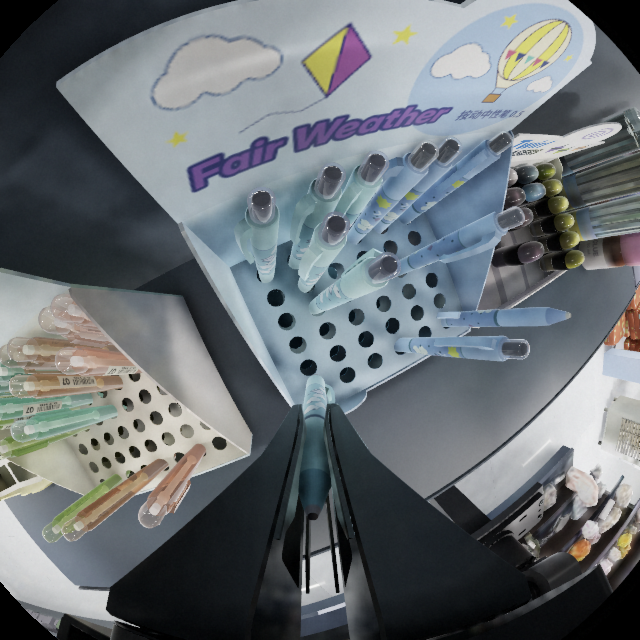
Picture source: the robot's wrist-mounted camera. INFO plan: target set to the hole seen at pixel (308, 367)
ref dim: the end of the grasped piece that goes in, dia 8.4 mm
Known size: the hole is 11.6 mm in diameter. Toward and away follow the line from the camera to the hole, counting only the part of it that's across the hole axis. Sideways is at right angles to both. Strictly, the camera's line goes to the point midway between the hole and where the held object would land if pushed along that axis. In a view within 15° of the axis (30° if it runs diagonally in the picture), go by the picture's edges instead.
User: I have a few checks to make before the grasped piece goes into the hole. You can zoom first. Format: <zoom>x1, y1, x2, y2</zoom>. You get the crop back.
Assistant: <zoom>270, 320, 370, 420</zoom>
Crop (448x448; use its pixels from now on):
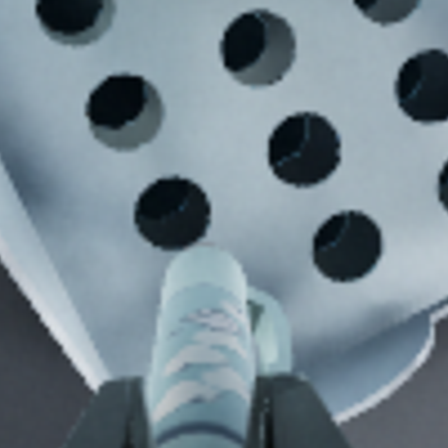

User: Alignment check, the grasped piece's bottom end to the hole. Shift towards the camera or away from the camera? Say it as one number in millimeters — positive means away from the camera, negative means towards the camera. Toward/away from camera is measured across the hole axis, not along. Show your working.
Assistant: Leading end at (205, 266), hole at (173, 214)
Gap along the axis ≈ 1.7 mm
Pushed straight in, it lands at (203, 263)
Its miss has a component of 57.8 px away from the camera
Scale that way ≈ 6.37 px/mm
Offset = 57.8 / 6.37 = 9.1 mm
Answer: -9.1

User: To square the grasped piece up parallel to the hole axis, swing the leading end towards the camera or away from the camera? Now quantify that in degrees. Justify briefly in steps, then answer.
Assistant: Leading end at (205, 266)
50 mm back along its center line: (202, 357)
If it were straight, that would be at (267, 380)
The difference has a component of 48.1 px towards the camera
At about 8.19 px/mm, that's 48.1 / 8.19 = 5.9 mm
Its tail end leans asin(5.9 / 50) = 7° that way, so its leading end points away from the camera
Answer: Towards, 7 degrees

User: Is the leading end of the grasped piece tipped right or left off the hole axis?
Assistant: Right
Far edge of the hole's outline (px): (190, 247)
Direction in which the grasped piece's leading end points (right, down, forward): [-0.01, 0.00, 1.00]
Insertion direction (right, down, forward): [-0.15, -0.06, 0.99]
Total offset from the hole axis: 9.1 mm
